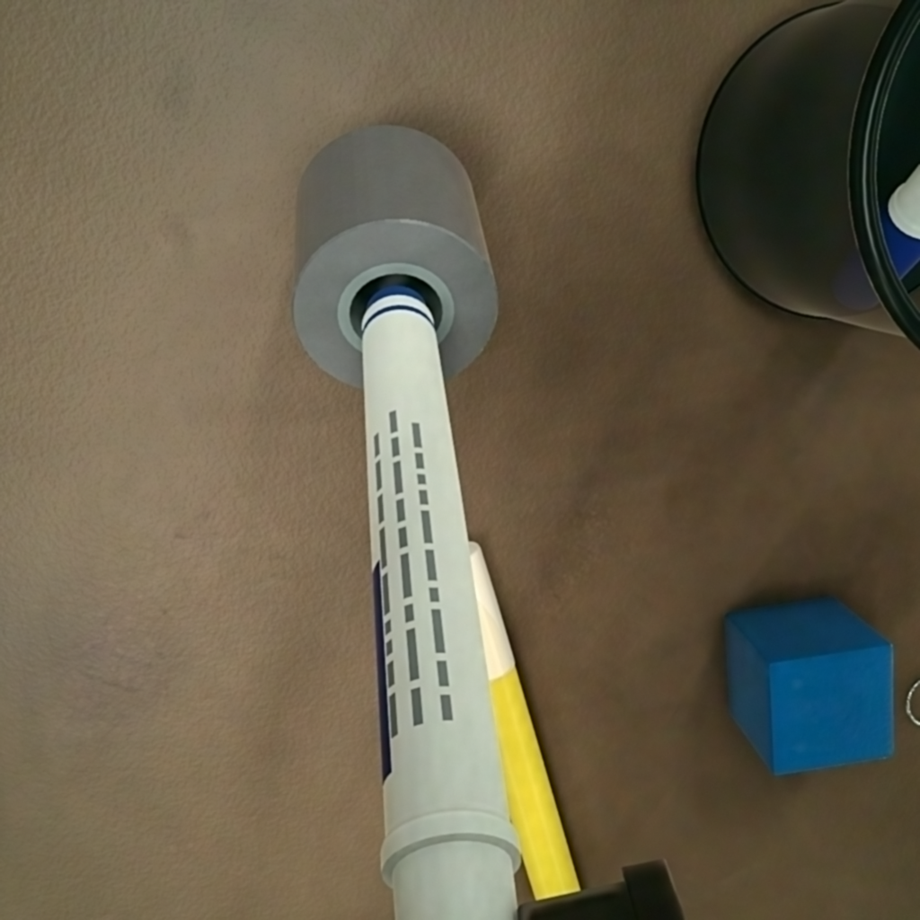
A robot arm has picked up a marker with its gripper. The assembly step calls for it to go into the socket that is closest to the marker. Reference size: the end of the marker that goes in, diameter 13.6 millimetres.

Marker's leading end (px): (396, 310)
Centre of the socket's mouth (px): (396, 313)
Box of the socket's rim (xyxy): [349, 273, 442, 351]
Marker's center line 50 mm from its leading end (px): (414, 492)
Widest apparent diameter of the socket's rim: 93 px
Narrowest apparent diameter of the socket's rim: 78 px
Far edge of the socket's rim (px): (400, 351)
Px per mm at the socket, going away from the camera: 4.3
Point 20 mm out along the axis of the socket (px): (402, 377)
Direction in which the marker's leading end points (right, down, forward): [-0.10, -0.67, 0.74]
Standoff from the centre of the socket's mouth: 2.6 mm
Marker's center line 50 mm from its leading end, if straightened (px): (415, 496)
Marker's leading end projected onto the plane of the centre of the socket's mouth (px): (395, 303)

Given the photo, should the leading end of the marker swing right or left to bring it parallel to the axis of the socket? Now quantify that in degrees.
0°

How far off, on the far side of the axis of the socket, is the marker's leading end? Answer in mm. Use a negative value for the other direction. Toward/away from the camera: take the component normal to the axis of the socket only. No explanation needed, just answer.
-2.5

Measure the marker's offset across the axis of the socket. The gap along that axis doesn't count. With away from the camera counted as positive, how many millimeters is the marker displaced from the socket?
-2.5 mm

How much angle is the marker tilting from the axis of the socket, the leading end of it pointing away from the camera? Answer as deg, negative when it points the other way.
1
